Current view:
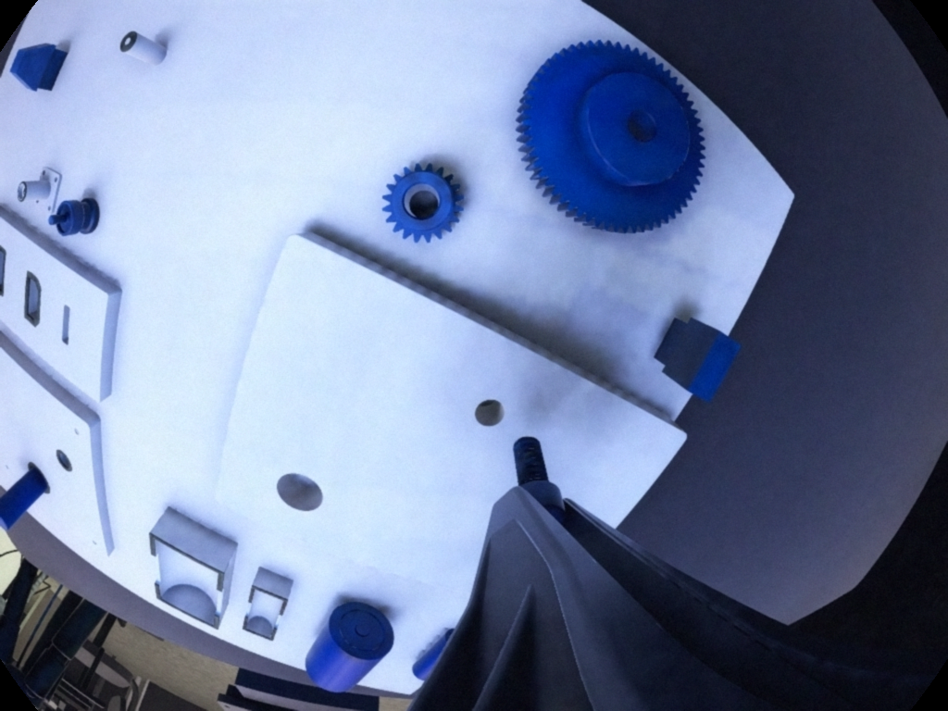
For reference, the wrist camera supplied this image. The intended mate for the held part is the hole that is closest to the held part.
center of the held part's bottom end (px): (526,445)
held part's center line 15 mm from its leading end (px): (533,482)
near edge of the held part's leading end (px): (522,435)
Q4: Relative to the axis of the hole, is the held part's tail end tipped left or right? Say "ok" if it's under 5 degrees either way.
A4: left
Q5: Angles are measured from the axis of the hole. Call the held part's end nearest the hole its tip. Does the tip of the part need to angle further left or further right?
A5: Further left
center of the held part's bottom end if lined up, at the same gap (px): (495,429)
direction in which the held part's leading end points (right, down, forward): [-0.02, -0.46, 0.89]
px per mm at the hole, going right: 3.3
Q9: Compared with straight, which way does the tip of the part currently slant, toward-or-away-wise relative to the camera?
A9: Toward the camera
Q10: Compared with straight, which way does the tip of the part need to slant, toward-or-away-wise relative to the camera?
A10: Away from the camera
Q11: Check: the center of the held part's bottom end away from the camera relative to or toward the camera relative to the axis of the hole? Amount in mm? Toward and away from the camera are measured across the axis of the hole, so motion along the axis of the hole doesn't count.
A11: away, 8.9 mm
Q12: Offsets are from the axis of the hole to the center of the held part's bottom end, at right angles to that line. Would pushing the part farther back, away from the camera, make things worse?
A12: Yes
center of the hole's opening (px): (490,413)
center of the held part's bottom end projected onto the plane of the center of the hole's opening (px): (519,428)
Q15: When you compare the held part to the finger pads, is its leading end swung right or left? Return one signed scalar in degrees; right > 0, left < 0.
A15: 1
